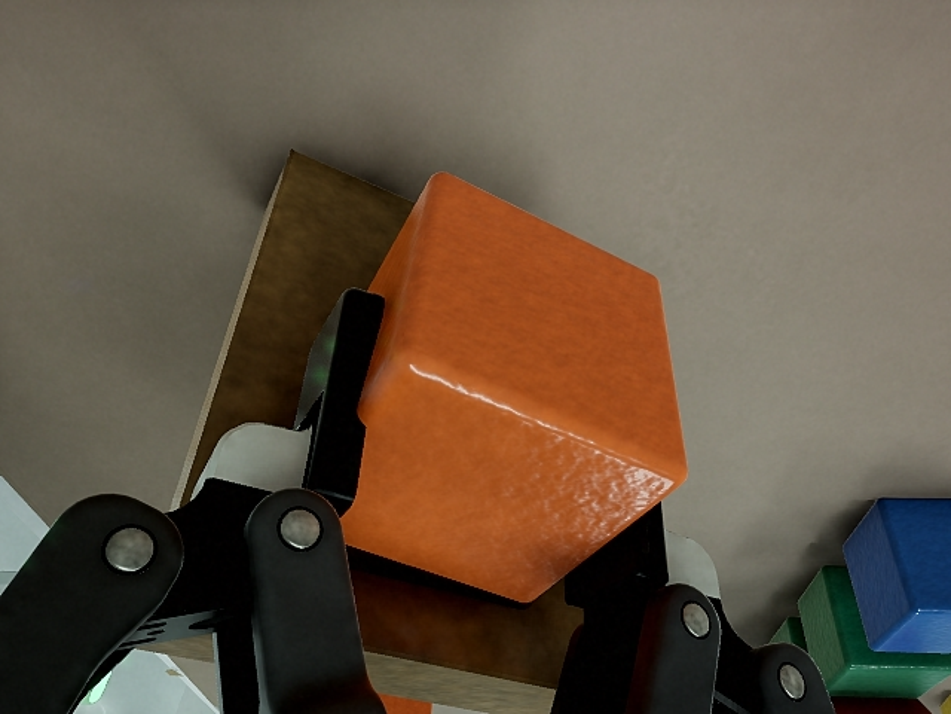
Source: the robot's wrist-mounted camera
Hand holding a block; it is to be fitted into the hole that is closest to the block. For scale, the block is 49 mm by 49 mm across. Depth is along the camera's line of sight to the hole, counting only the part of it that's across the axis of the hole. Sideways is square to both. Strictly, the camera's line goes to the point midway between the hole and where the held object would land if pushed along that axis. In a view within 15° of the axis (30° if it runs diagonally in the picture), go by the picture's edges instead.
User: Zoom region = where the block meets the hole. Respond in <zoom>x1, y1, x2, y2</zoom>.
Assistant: <zoom>180, 254, 640, 714</zoom>
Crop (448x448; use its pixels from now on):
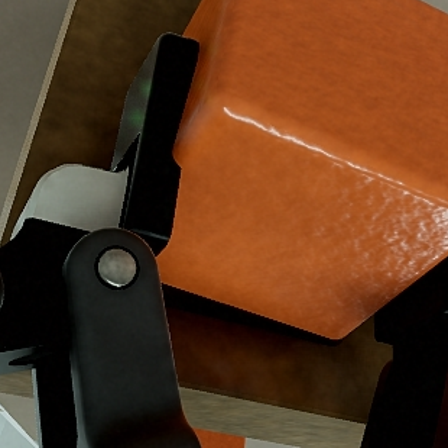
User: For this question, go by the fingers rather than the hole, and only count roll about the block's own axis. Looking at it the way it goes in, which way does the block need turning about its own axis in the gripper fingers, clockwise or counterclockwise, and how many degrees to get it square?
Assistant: 6° counterclockwise
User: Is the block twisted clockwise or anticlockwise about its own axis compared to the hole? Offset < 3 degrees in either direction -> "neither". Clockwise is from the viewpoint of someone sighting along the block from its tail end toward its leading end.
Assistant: clockwise
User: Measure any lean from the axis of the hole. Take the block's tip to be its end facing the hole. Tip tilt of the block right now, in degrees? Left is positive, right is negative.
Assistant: -3°
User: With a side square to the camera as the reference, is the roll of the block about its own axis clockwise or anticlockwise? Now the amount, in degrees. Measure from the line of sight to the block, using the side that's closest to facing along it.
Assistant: anticlockwise, 25 degrees
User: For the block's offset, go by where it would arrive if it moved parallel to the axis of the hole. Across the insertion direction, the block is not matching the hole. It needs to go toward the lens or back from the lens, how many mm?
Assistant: Back from the lens, 2.6 mm.
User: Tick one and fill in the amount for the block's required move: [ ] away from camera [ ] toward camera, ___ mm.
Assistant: Away from camera, 2.6 mm
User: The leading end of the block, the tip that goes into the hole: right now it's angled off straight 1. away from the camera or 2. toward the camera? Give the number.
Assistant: 2
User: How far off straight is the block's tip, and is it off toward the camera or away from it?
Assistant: 4°, toward the camera
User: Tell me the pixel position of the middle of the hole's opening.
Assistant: (242, 207)
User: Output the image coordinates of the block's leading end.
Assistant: (241, 204)
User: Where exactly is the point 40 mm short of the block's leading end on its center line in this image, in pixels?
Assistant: (338, 85)
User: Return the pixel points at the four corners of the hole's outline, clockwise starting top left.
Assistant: (149, 77), (343, 145), (343, 349), (104, 291)
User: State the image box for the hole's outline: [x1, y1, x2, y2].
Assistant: [104, 77, 343, 349]
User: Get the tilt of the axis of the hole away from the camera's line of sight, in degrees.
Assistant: 37 degrees
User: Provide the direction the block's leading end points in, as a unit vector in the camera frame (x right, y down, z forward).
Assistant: [-0.46, 0.61, 0.65]
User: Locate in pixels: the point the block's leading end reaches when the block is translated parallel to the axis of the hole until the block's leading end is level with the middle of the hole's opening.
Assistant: (233, 212)
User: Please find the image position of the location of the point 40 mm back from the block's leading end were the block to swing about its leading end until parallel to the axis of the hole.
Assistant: (341, 102)
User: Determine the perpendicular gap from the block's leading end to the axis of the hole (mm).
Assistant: 2.7 mm
